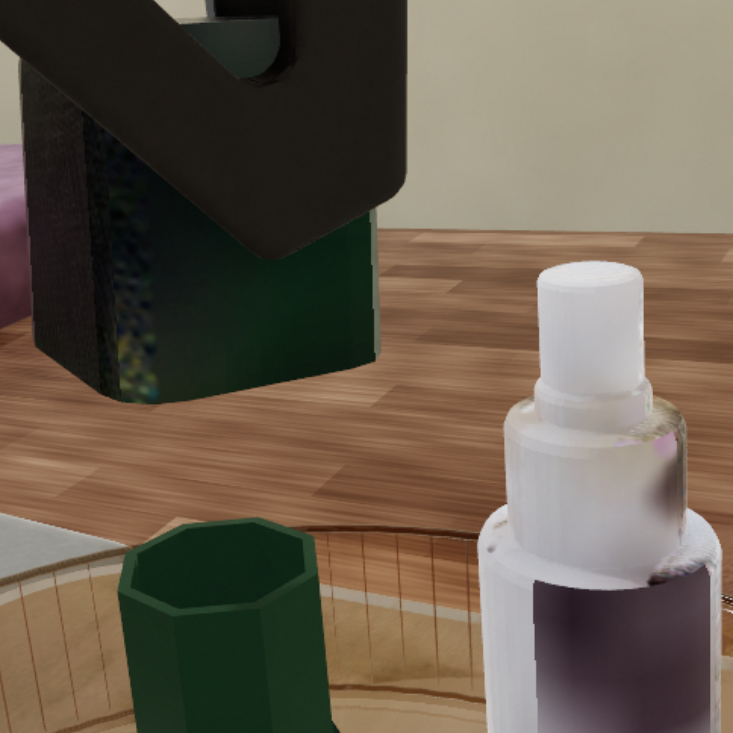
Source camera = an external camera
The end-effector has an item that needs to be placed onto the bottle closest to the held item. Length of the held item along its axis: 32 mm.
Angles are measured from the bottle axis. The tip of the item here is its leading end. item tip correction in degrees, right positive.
4.0
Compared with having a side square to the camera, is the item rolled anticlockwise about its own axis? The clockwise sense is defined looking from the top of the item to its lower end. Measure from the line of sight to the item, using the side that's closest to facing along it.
Yes
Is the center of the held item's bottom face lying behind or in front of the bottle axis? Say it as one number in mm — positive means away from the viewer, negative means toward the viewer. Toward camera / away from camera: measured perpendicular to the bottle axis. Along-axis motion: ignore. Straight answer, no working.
-8
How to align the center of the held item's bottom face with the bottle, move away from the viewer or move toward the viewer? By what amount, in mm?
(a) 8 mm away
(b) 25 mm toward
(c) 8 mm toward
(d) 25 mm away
a
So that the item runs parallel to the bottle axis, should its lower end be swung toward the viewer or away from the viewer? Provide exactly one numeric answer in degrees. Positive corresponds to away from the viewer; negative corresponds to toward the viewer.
0.6
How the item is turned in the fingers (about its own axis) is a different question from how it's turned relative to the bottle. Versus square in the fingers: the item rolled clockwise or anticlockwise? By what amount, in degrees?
16.2° anticlockwise
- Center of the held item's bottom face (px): x=200, y=345
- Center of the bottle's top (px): x=218, y=562
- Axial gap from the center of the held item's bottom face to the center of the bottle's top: 28 mm
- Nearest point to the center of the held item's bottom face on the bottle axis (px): x=191, y=325
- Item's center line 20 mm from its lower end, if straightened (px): x=178, y=149
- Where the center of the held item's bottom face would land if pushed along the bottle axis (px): x=229, y=595
